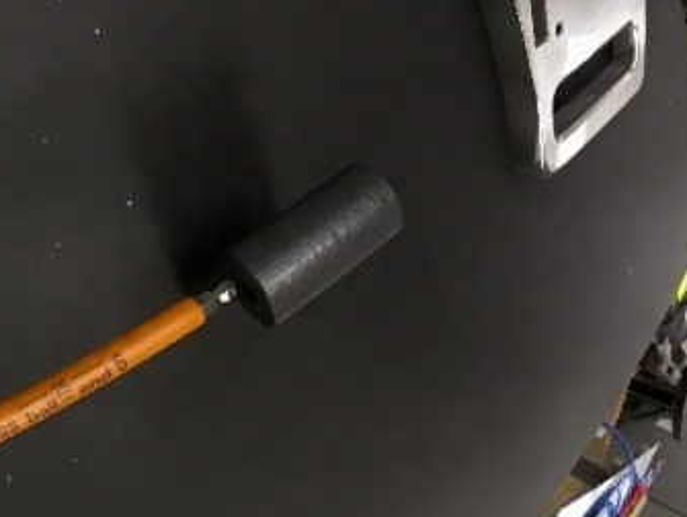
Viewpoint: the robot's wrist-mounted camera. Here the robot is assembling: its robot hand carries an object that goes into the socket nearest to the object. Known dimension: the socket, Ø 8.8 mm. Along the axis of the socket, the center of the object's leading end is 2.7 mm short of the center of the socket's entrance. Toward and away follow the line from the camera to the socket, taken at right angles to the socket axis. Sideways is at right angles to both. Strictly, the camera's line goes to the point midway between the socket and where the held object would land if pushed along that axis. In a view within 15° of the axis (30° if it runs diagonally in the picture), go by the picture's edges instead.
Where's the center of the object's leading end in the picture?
(232,286)

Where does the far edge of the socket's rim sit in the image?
(242,293)

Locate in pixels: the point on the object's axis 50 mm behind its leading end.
(62,388)

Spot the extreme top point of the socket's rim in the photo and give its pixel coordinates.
(236,276)

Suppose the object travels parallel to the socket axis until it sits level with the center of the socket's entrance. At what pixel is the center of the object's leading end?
(240,280)

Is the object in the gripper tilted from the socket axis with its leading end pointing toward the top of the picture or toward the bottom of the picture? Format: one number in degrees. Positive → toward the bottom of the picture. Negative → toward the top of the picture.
1

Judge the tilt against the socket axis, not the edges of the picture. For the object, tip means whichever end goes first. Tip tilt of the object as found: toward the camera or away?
As found, the tip is tilted 10° away from the camera.

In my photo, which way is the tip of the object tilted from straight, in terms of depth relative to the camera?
Away from the camera

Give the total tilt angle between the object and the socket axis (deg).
10 deg
